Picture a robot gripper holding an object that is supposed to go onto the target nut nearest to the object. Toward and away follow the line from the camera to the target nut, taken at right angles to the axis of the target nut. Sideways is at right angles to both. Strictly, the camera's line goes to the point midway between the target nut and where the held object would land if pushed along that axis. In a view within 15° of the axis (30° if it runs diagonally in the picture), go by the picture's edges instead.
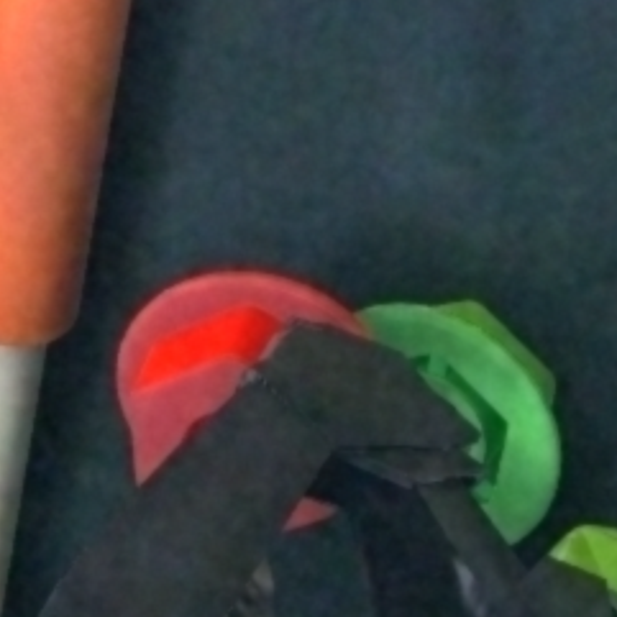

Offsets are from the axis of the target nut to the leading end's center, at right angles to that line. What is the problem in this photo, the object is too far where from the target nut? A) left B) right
A

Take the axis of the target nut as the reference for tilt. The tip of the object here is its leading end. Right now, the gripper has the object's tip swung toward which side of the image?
Left
